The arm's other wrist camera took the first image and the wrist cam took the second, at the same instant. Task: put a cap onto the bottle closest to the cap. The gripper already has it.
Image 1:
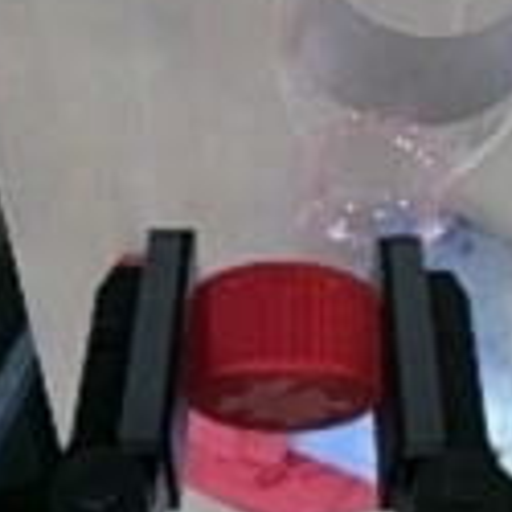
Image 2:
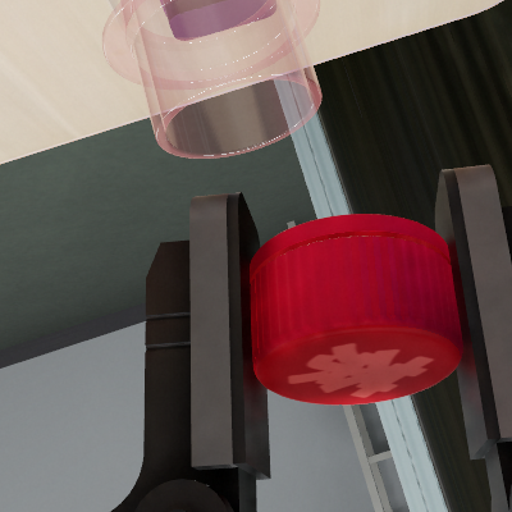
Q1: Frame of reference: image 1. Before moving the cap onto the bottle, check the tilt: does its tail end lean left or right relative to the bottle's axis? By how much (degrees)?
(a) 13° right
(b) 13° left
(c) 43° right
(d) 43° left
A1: a

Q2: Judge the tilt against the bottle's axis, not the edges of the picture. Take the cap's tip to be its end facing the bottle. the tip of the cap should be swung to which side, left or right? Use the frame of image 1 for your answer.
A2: right

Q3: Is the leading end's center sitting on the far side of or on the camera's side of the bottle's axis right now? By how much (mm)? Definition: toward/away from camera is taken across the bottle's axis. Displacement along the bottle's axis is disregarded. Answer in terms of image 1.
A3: 5.9 mm to the camera's side

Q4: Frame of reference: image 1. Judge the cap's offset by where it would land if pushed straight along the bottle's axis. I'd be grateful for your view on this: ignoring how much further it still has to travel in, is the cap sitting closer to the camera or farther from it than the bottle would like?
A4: closer

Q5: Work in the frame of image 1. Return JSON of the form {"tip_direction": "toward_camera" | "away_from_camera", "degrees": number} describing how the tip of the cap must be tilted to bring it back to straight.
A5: {"tip_direction": "away_from_camera", "degrees": 15}

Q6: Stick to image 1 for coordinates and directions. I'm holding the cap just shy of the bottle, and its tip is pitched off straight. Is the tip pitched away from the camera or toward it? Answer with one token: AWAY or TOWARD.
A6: TOWARD

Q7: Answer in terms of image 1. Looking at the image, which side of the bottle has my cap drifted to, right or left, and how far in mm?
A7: Left, 9.6 mm

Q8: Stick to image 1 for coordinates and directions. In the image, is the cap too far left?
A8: Yes

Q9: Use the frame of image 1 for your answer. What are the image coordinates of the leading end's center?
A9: [284, 304]

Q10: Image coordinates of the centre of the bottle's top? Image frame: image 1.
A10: [362, 241]

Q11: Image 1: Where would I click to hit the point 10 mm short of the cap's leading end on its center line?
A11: [283, 365]

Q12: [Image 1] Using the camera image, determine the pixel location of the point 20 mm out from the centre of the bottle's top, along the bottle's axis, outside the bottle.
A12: [342, 325]

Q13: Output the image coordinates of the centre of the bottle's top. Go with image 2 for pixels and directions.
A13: [240, 120]

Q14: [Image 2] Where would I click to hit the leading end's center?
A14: [349, 267]

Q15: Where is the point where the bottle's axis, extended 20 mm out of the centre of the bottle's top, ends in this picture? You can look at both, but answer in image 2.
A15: [278, 248]

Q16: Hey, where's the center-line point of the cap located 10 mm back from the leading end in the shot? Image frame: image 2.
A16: [355, 330]

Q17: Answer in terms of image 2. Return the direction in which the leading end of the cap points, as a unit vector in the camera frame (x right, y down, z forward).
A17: [-0.07, -0.86, 0.51]

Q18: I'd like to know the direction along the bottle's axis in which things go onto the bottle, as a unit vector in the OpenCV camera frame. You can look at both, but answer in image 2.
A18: [-0.29, -0.92, 0.25]

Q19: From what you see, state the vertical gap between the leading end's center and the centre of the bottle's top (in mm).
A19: 24.0

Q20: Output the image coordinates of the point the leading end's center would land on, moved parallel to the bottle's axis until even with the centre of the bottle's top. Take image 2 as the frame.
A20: [302, 122]

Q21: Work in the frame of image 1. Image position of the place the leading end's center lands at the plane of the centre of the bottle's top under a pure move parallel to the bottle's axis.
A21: [315, 202]
